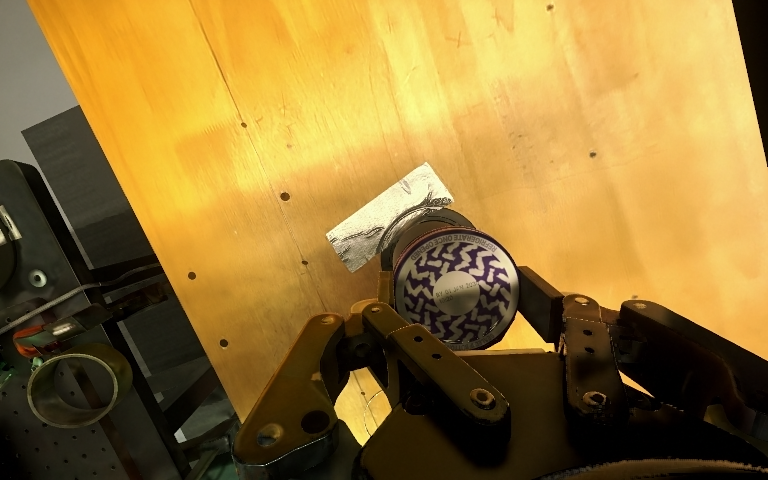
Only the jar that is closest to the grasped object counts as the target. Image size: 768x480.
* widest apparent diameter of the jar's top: 104 px
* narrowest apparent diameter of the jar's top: 96 px
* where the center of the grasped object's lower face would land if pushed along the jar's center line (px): (448, 280)
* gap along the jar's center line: 13.9 mm
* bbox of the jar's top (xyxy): [414, 258, 515, 354]
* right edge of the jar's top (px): (516, 308)
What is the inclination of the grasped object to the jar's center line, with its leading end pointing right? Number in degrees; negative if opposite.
0
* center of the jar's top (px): (464, 307)
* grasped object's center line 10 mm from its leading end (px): (457, 294)
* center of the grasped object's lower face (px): (453, 288)
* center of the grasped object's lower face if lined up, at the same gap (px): (470, 317)
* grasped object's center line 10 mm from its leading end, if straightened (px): (456, 294)
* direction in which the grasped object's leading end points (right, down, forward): [0.02, -0.17, 0.99]
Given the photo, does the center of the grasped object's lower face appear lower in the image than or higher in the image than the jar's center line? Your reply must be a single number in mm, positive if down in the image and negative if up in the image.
-16.2
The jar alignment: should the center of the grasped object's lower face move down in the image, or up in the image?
down
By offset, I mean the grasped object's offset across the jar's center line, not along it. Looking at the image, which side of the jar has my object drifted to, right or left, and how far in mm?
Left, 10.1 mm
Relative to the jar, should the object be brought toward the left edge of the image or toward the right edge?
It should be brought toward the right edge.
